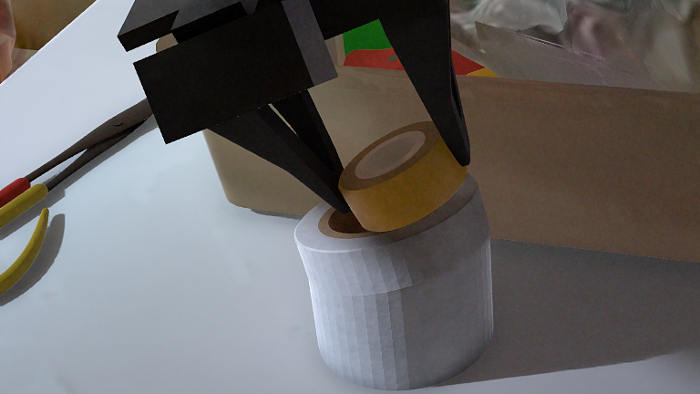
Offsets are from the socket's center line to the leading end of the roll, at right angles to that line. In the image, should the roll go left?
Yes

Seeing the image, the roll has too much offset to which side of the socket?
The right

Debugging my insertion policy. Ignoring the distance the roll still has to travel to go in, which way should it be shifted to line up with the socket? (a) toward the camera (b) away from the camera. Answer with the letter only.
b

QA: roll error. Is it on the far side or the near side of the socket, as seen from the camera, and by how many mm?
Near side, 21 mm

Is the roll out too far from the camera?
No

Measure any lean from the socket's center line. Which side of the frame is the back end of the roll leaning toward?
Left

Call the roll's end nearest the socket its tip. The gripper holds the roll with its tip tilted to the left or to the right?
The tip is tilted to the right.

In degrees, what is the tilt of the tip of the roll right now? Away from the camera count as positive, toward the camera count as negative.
+3°
